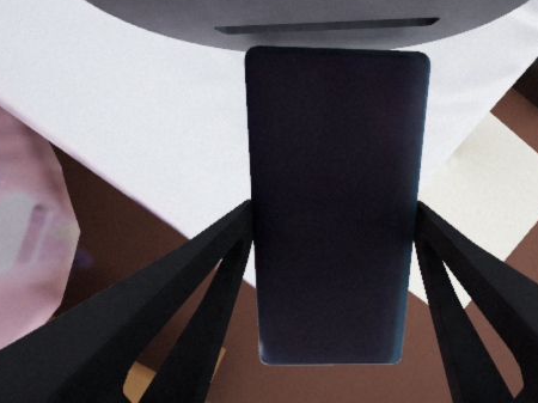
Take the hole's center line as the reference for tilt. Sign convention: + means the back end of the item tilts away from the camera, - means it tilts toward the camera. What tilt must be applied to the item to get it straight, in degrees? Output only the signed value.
-5
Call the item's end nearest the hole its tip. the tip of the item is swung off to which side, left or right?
right
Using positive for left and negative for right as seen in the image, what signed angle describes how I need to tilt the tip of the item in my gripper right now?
4°
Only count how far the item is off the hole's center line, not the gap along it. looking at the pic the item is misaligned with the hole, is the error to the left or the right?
to the right
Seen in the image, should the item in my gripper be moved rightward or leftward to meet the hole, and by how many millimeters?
Leftward, 4 mm
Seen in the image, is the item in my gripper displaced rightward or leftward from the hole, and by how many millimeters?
Rightward, 4 mm
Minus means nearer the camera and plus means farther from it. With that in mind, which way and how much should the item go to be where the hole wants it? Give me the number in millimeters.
-12 mm
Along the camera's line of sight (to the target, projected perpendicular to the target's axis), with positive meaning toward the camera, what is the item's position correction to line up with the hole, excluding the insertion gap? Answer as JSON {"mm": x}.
{"mm": 12}
